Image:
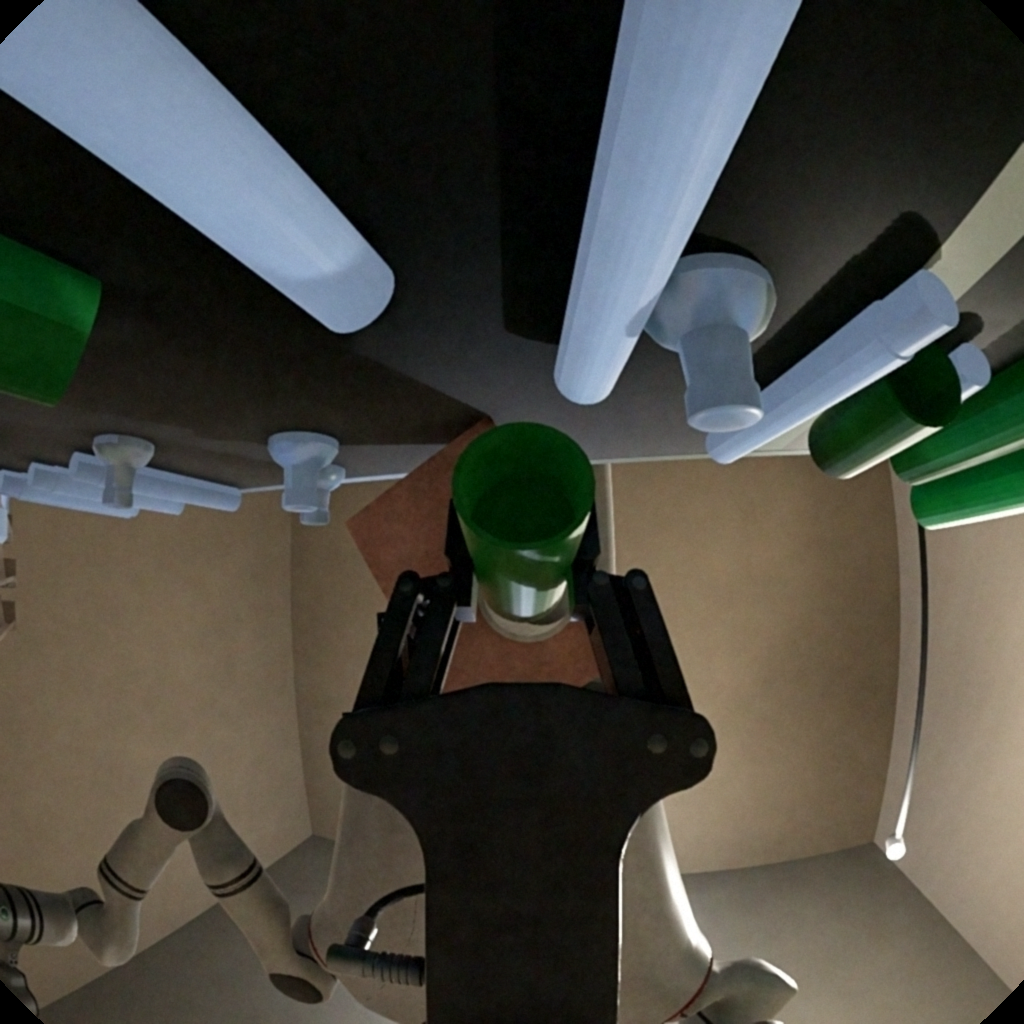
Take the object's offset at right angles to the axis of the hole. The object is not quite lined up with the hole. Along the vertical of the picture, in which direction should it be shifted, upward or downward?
Downward

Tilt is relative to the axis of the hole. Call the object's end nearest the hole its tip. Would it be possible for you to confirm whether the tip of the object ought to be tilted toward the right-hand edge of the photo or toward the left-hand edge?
It ought to be tilted toward the right-hand edge.

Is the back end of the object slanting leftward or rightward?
It slants rightward.

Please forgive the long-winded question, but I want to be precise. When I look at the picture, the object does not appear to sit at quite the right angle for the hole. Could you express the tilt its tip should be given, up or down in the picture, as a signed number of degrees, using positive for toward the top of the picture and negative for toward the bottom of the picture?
+16°

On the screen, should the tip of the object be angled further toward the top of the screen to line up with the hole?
Yes

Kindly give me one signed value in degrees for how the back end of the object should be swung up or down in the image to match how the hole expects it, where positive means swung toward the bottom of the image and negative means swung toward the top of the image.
+16°
